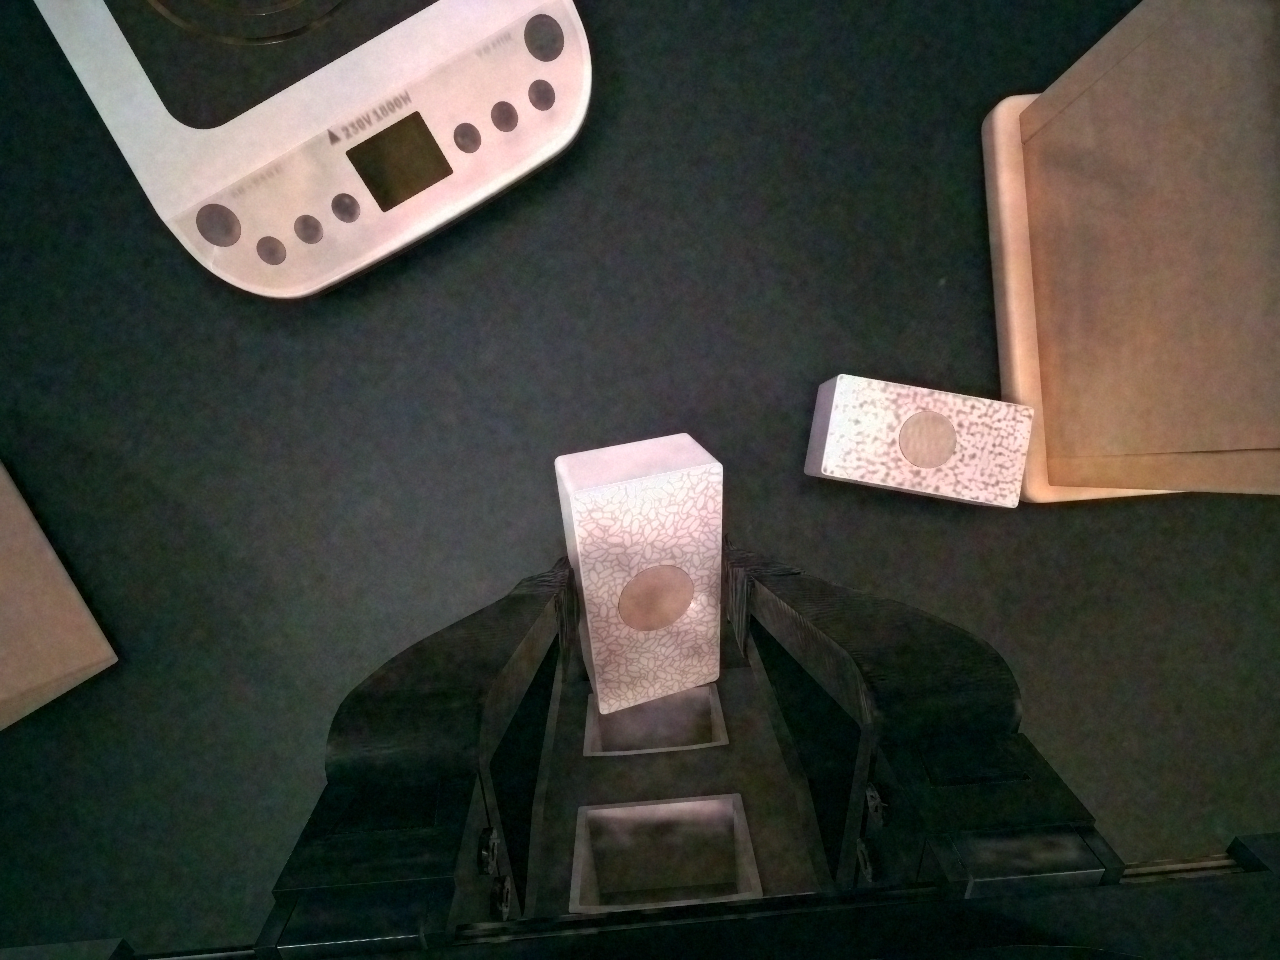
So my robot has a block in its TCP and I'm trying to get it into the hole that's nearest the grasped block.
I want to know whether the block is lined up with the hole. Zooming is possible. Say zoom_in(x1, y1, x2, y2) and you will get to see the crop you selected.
zoom_in(440, 400, 980, 940)
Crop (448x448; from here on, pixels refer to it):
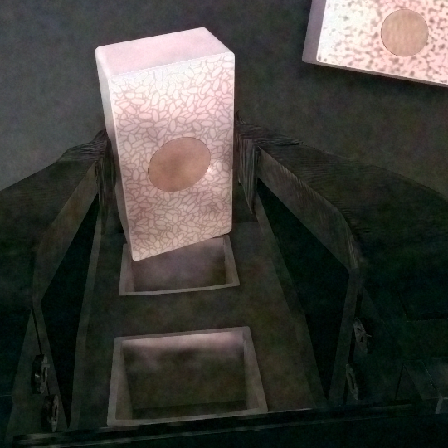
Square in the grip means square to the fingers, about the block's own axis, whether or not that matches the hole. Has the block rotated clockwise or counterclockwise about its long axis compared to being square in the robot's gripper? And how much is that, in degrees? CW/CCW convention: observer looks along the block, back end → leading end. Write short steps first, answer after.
Across its leading end, its midline runs from [126, 239] to [219, 211]
Square in the fingers, that would run from [124, 229] to [223, 221]
So it's rolled about 15° counterclockwise
Answer: 15° counterclockwise
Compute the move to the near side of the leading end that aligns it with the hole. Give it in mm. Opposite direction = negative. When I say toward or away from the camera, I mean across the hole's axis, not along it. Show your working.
Leading end at [174, 225], hole at [177, 263]
Gap along the axis ≈ 16.8 mm
Pushed straight in, it lands at [177, 261]
Its miss has a component of 1.9 px to the far side
Scale that way ≈ 2.04 px/mm
Offset = 1.9 / 2.04 = 0.9 mm
Answer: 0.9
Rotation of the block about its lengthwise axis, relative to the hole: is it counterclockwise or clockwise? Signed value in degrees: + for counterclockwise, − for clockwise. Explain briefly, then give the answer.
Across its leading end, its midline runs from [126, 239] to [219, 211]
Matched to the hole, that would run from [124, 228] to [223, 221]
So it's rolled about 16° counterclockwise
Answer: 16
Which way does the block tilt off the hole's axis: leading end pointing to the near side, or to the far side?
Far side
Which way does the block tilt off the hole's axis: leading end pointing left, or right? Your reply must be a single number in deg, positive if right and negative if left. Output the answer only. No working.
-1
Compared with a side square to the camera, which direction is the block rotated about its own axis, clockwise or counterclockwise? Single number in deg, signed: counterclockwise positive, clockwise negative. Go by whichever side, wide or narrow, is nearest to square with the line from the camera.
16
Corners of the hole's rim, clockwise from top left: [128, 245], [223, 237], [233, 284], [124, 293]
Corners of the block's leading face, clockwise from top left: [119, 218], [208, 193], [232, 232], [133, 263]
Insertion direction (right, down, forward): [0.08, 0.94, 0.34]
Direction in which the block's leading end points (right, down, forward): [0.06, 0.89, 0.46]
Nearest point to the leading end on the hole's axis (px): [174, 227]
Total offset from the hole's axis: 1.0 mm
